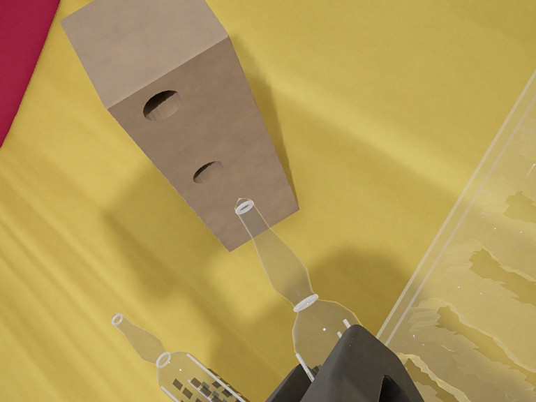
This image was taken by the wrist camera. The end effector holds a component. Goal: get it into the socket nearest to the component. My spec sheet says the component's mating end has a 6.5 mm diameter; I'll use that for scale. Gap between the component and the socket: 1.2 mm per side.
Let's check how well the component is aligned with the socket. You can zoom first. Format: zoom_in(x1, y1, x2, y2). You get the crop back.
zoom_in(130, 130, 350, 350)
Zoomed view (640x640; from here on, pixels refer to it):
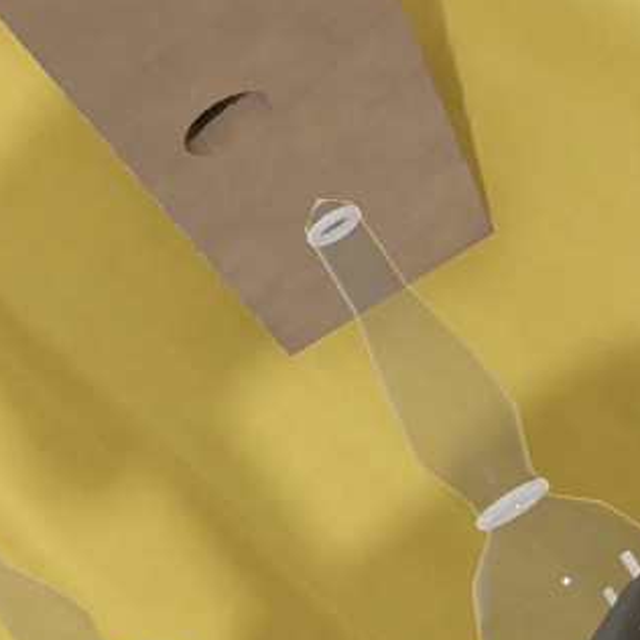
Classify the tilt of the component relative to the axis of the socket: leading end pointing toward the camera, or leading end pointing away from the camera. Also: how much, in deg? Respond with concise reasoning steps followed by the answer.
Leading end at (317, 199)
30 mm back along its center line: (499, 484)
If it were straight, that would be at (488, 483)
The difference has a component of 7.2 px away from the camera
At about 3.26 px/mm, that's 7.2 / 3.26 = 2.2 mm
Its rear end leans asin(2.2 / 30) = 4° that way, so its leading end points toward the camera
So: toward, 4 deg
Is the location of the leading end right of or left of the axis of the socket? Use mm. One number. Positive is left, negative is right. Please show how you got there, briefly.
Leading end at (317, 199), socket at (229, 124)
Gap along the axis ≈ 9.7 mm
Pushed straight in, it lands at (267, 116)
Its miss has a component of 36.6 px right
Scale that way ≈ 11.15 px/mm
Offset = 36.6 / 11.15 = 3.3 mm
So: -3.3
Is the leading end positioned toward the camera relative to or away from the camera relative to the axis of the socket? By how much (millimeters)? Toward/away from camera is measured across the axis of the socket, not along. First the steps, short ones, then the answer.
Leading end at (317, 199), socket at (229, 124)
Gap along the axis ≈ 9.7 mm
Pushed straight in, it lands at (267, 116)
Its miss has a component of 12.7 px away from the camera
Scale that way ≈ 5.46 px/mm
Offset = 12.7 / 5.46 = 2.3 mm
So: away, 2.3 mm
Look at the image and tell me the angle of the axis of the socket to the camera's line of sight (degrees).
61 deg
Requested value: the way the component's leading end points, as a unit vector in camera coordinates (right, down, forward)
[-0.52, -0.78, 0.34]
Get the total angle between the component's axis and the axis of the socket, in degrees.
4 deg
